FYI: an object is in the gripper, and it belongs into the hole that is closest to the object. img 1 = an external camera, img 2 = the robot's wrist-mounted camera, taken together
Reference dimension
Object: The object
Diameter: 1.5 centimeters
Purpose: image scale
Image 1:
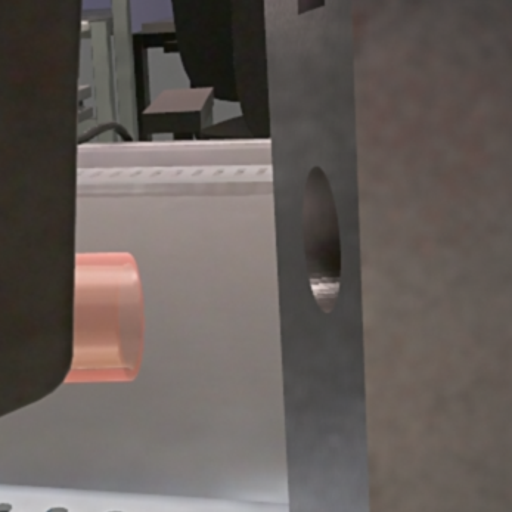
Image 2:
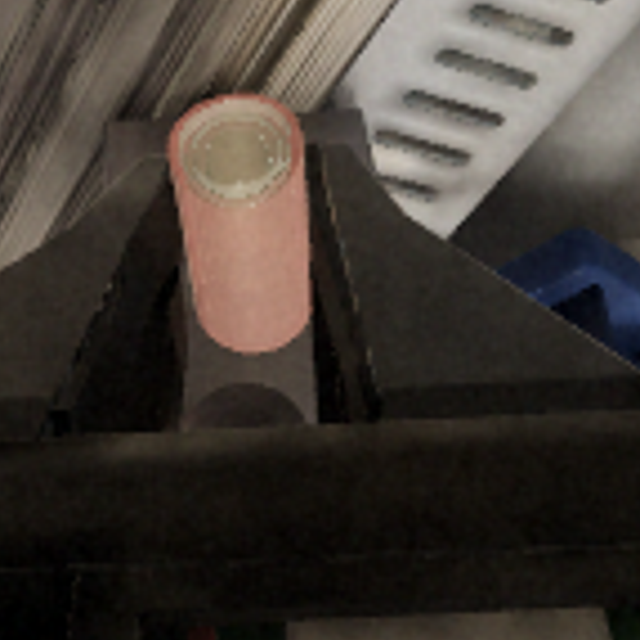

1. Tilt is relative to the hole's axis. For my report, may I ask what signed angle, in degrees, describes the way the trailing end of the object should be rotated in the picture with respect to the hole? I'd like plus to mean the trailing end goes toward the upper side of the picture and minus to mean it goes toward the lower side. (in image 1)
-3.7°
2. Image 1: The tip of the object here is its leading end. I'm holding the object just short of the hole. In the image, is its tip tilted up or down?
Down
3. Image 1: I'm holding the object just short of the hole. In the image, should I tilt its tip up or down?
Up
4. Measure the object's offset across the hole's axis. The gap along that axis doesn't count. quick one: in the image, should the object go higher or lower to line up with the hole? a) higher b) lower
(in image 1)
a
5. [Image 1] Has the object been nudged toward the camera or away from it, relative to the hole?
Away from it
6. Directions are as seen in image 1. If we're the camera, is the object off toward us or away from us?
away from us
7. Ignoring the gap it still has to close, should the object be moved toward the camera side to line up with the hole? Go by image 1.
Yes
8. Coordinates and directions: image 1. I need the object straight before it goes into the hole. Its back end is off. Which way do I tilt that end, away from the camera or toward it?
Away from the camera.
